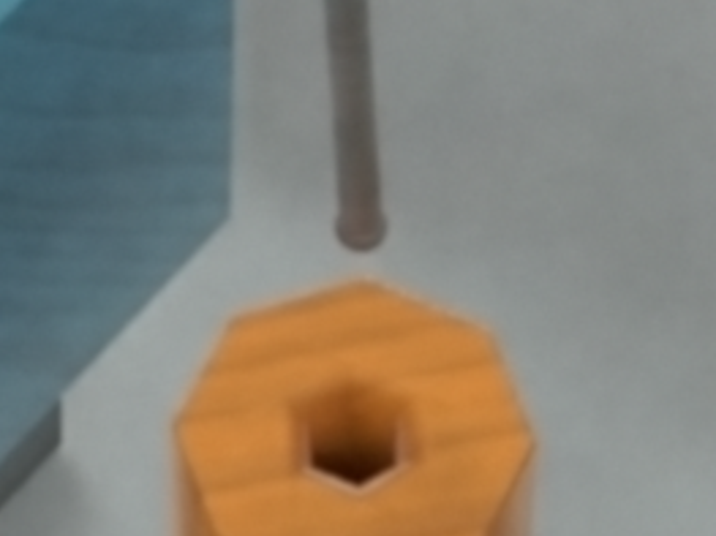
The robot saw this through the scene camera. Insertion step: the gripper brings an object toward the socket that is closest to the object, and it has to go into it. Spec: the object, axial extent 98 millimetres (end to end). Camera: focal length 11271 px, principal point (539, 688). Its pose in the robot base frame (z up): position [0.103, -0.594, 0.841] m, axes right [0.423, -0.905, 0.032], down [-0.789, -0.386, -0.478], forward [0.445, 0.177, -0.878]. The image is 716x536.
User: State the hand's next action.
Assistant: Swing the object's top 3 deg right, pivoting on its leading end. Move the object 9 mm to the near side. Then push it straight in.

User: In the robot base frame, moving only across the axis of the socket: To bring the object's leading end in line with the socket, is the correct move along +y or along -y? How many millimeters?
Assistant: 4 mm -y

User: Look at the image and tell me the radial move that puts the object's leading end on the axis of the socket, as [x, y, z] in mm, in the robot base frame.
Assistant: [-8.7, -3.7, 0.0]

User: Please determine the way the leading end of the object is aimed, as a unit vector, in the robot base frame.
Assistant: [0.01, -0.06, -1.00]

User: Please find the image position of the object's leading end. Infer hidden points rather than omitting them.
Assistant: (362, 240)

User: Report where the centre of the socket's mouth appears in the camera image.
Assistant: (354, 431)

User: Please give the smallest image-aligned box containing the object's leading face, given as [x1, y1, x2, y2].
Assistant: [335, 217, 389, 264]

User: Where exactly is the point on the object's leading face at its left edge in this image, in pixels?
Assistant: (334, 240)

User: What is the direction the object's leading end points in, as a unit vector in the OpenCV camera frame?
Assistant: [0.02, 0.49, 0.87]

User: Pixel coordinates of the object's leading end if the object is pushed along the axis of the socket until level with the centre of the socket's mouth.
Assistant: (359, 306)

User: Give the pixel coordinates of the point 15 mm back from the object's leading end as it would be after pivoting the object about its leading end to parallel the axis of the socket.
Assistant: (366, 119)
